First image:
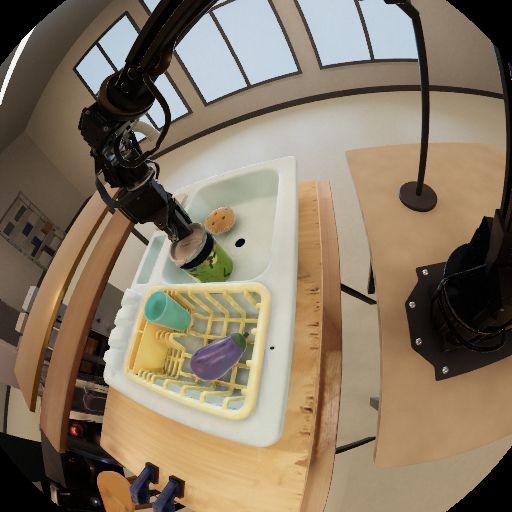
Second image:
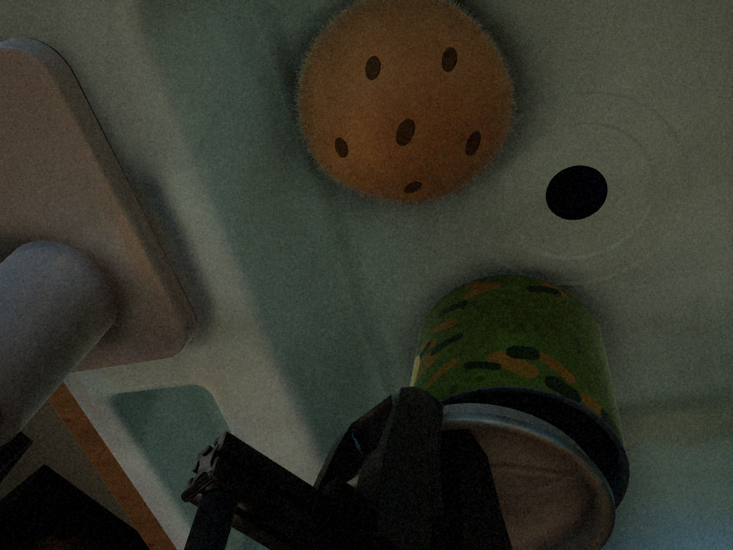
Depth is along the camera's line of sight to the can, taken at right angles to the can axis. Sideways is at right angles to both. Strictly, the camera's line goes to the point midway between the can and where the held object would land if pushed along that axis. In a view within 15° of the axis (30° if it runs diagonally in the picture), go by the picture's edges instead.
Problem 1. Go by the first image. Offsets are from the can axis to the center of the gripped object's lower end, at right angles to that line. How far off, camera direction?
7 mm too far from the camera.

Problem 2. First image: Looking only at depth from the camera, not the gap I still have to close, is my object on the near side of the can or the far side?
It's on the far side.

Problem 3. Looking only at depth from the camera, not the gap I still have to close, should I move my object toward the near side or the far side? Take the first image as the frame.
Toward the near side.

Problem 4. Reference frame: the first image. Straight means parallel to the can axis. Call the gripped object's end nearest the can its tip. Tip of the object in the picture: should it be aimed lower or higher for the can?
lower

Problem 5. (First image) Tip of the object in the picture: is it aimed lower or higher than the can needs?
higher
